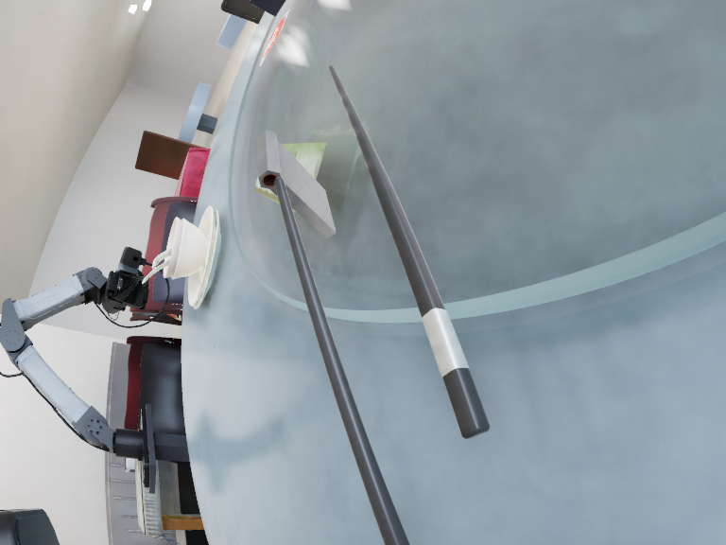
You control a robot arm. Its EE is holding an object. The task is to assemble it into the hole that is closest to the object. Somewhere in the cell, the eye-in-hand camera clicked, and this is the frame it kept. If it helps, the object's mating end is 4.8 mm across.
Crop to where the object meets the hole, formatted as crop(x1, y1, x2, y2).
crop(230, 140, 330, 240)
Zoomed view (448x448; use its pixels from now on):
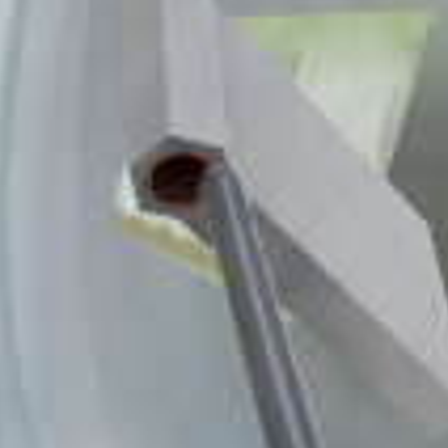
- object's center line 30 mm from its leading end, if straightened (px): (240,374)
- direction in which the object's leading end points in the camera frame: [-0.32, -0.84, 0.44]

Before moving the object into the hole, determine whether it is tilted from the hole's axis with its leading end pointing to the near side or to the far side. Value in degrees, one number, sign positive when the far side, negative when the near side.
-10

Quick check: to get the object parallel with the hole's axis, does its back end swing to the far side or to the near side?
near side
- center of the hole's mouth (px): (181,179)
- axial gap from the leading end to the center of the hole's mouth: 1.2 mm
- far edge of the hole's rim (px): (183,204)

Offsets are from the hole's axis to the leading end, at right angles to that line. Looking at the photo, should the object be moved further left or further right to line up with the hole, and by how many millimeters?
Further left, 3.8 mm

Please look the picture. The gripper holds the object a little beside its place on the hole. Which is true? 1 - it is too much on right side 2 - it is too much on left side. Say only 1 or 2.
1
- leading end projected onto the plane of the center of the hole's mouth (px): (216,168)
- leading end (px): (217,175)

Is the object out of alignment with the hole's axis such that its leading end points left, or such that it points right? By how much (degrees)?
left, 7°

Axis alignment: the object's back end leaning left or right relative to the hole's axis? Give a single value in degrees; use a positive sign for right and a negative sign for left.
7
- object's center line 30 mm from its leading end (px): (281,404)

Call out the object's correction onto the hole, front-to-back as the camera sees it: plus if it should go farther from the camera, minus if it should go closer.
+0.9 mm

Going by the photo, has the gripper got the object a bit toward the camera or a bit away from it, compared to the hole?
A bit toward the camera, 0.9 mm.
